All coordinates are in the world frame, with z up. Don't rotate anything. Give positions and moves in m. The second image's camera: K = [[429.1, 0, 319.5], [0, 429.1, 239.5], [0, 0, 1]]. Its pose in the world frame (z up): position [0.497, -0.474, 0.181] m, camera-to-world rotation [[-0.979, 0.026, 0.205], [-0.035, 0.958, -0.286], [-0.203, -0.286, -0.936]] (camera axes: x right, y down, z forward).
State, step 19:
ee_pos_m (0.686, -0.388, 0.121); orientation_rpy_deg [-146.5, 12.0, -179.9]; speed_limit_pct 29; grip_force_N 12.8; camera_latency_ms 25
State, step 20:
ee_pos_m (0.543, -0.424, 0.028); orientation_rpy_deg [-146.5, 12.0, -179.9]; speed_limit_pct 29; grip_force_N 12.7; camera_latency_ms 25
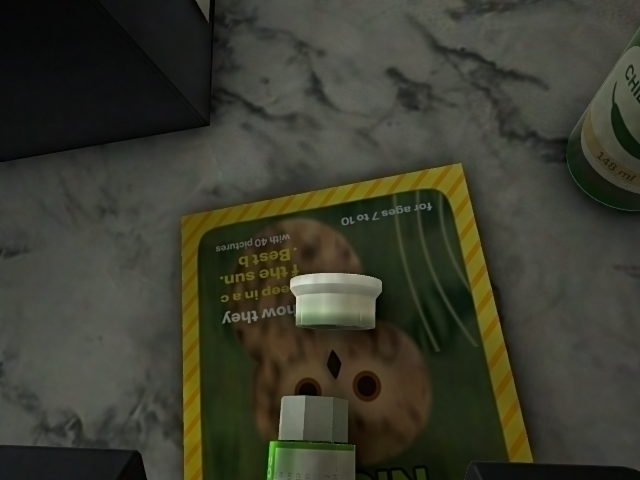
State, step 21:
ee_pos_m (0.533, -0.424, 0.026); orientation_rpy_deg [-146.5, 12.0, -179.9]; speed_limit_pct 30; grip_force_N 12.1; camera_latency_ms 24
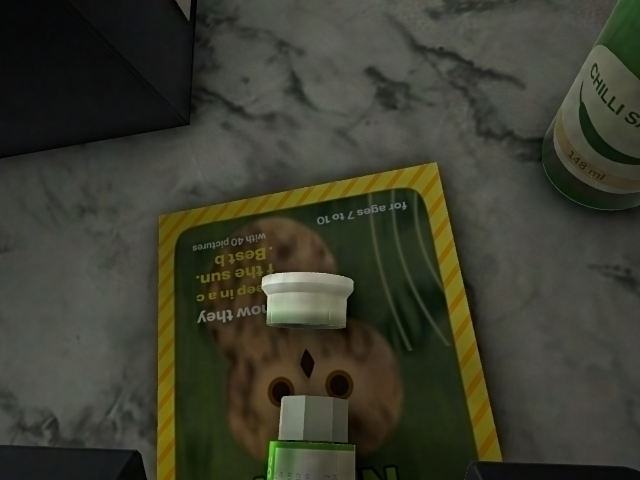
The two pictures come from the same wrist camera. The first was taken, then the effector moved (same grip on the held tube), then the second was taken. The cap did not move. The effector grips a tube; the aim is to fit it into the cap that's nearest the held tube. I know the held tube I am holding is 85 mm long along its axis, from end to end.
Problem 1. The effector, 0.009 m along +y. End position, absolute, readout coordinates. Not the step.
(0.533, -0.415, 0.026)
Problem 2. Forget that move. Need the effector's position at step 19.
(0.686, -0.388, 0.121)
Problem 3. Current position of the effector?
(0.533, -0.424, 0.026)
